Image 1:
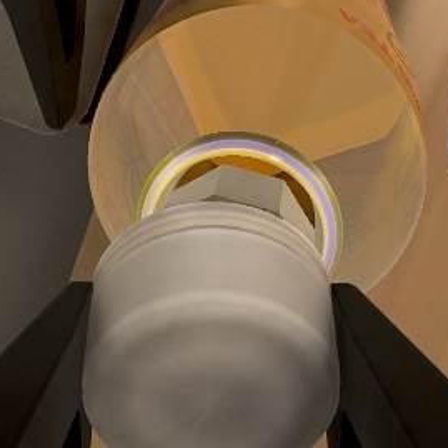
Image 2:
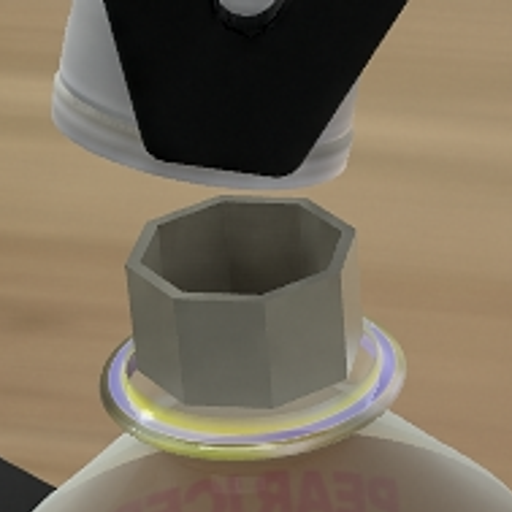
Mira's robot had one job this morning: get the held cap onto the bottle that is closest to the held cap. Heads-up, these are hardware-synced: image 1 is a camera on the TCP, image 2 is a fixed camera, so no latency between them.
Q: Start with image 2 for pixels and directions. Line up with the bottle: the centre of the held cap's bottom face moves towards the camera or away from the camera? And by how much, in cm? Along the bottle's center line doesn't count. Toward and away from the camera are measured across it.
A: Away, 0.03 cm
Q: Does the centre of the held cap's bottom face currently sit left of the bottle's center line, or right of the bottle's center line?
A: Left
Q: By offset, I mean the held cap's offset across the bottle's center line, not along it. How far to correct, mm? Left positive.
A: -3.2 mm
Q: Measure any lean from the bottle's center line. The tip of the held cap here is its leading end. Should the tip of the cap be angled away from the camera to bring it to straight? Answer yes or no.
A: yes
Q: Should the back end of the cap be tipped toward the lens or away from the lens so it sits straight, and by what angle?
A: Toward the lens, 8°
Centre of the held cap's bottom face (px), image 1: [211, 300]
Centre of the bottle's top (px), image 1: [226, 276]
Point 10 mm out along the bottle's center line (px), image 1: [217, 311]
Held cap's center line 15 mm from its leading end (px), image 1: [211, 394]
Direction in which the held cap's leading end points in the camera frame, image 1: [-0.02, -0.45, 0.89]
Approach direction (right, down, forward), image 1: [0.11, -0.21, 0.97]
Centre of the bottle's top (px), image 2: [241, 247]
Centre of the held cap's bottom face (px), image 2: [199, 135]
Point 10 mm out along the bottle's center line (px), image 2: [233, 159]
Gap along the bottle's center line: 1.31 cm
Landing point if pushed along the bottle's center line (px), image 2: [210, 251]
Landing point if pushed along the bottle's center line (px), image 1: [223, 254]
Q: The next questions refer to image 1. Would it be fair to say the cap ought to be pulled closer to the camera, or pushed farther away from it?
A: pushed
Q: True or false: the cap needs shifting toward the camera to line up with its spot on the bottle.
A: False
